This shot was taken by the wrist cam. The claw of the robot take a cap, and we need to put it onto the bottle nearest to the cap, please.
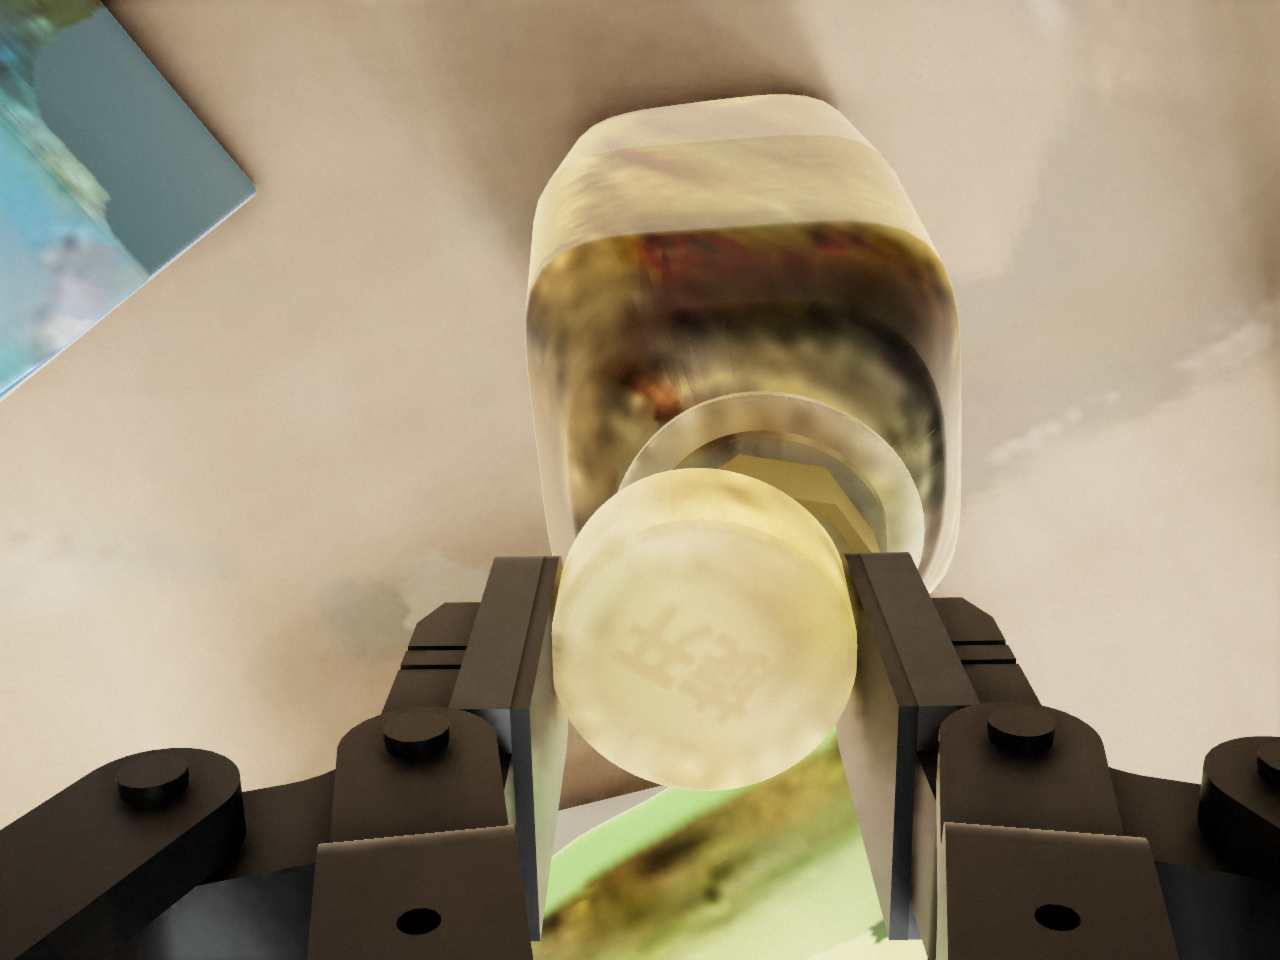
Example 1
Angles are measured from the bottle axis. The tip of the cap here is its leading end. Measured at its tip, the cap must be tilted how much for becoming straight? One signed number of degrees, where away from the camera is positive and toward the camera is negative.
-4°

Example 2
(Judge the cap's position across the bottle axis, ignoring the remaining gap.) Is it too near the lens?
Yes

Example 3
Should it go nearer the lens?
No

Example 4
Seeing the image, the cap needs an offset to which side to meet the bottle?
The right

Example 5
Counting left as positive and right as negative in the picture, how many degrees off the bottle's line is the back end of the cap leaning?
-2°
